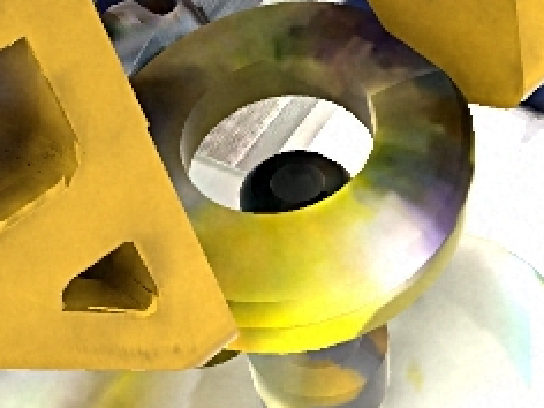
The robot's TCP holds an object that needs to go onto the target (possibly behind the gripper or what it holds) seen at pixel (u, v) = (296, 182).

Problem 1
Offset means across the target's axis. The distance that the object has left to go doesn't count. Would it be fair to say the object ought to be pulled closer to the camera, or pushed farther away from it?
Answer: pushed
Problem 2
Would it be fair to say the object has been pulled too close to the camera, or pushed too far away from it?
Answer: pulled
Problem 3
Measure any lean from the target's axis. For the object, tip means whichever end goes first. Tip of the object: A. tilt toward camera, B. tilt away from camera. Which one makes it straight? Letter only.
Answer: A
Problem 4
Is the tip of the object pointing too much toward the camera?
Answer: No
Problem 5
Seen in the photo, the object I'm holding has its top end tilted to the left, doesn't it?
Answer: Yes
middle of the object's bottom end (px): (288, 168)
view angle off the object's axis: 40 deg
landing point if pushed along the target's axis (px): (293, 208)
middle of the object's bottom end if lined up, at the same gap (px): (292, 142)
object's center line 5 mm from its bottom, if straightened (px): (284, 128)
